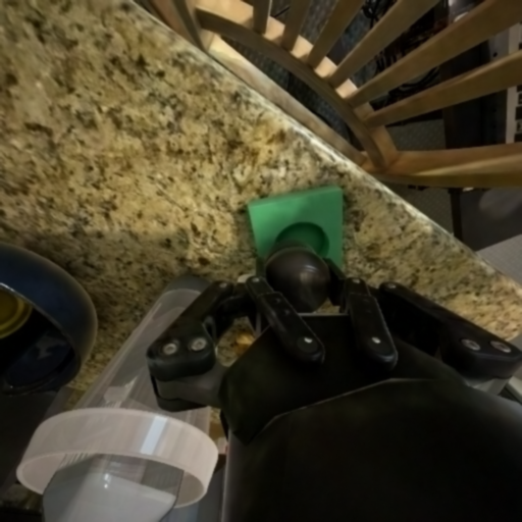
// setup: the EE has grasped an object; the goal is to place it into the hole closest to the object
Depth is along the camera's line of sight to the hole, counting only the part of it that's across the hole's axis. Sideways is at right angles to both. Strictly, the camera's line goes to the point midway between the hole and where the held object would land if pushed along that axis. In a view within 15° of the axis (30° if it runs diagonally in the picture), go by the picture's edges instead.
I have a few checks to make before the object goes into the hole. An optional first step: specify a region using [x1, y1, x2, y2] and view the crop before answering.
[200, 180, 370, 350]
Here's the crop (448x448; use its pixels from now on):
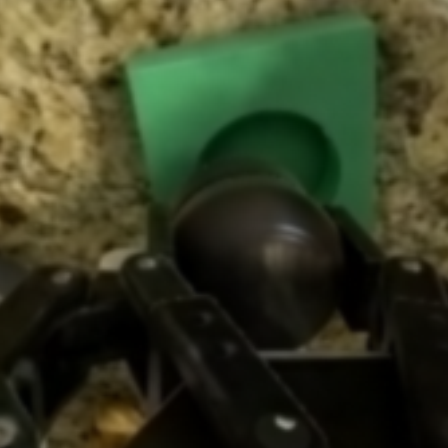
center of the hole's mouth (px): (266, 182)
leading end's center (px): (237, 221)
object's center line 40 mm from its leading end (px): (259, 296)
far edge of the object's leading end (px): (257, 276)
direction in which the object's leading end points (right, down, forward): [-0.03, -0.48, 0.88]
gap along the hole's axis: 21 mm
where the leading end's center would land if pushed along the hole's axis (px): (229, 192)

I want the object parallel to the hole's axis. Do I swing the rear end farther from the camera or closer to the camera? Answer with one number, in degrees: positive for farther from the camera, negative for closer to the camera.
1
